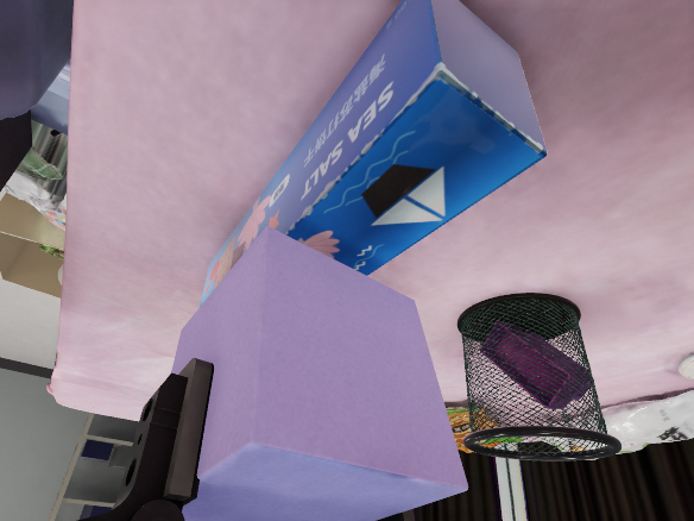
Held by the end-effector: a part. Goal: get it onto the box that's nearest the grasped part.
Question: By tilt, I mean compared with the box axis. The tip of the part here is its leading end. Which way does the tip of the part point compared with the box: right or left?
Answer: Left
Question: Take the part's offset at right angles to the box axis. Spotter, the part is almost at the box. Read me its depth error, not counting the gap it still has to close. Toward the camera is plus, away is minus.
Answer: +10.5 mm
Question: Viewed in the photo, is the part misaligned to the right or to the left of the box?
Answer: Left
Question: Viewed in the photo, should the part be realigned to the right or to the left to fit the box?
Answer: Right
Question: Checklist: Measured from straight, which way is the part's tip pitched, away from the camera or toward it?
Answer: The tip is pitched 13° away from the camera.
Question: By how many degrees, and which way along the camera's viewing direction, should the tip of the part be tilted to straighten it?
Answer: 13° toward the camera
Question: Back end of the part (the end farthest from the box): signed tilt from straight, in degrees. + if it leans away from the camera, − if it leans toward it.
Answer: -13°
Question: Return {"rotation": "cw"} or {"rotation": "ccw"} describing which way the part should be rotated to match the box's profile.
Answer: {"rotation": "ccw"}
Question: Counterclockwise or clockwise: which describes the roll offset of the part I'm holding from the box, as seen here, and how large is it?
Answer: Clockwise, 5°.
